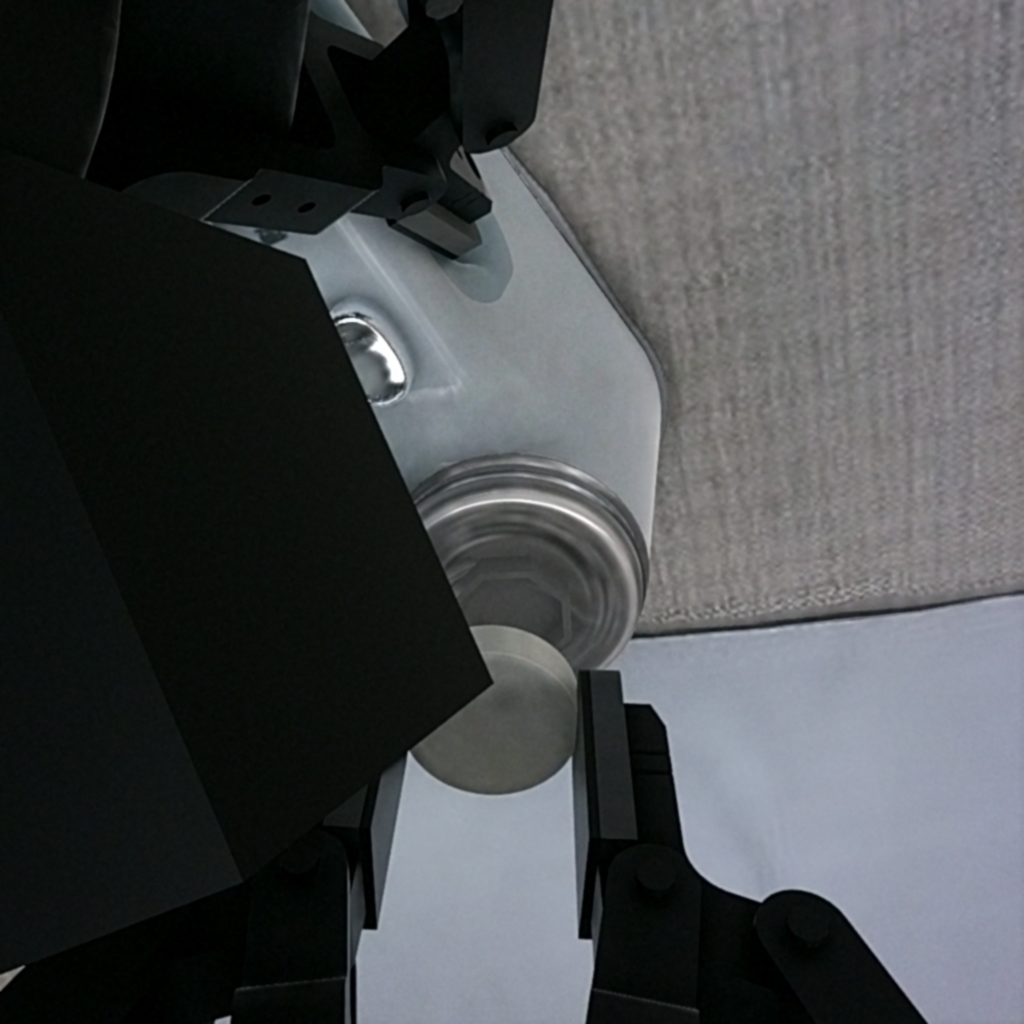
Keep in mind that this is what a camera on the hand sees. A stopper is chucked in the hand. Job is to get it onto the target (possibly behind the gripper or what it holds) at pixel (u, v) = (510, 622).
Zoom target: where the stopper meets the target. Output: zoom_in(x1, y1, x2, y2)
zoom_in(380, 570, 720, 910)
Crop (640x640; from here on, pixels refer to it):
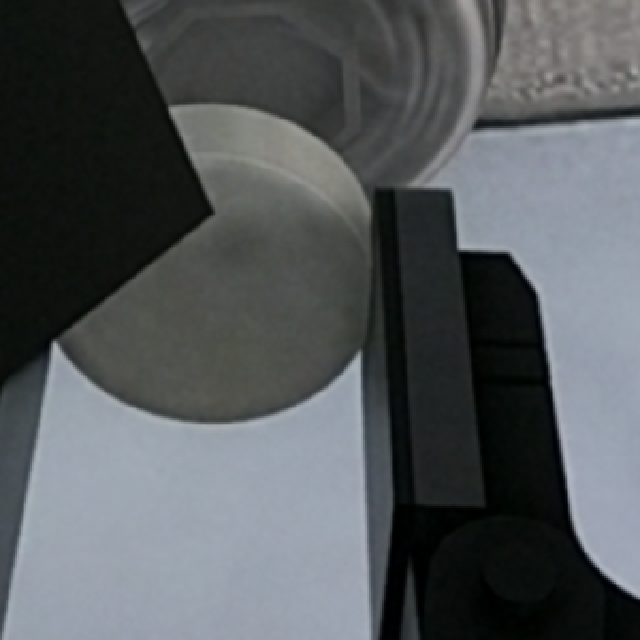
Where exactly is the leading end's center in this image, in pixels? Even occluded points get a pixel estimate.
(211, 240)
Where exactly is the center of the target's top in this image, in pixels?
(245, 98)
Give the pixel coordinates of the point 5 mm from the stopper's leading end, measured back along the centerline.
(208, 274)
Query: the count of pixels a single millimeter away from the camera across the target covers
7.9
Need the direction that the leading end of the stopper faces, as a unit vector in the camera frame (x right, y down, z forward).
[0.03, -0.45, 0.89]
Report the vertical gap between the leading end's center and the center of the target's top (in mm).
22.5 mm
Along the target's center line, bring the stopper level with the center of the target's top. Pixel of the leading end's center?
(222, 98)
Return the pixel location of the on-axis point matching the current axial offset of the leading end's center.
(238, 241)
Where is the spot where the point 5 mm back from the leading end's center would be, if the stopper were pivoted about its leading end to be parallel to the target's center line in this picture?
(209, 276)
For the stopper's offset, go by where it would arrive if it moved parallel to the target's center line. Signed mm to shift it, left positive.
-2.5 mm
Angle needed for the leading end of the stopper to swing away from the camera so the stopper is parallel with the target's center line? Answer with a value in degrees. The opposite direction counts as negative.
-3
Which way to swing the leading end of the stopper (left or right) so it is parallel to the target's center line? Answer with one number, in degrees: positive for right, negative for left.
0
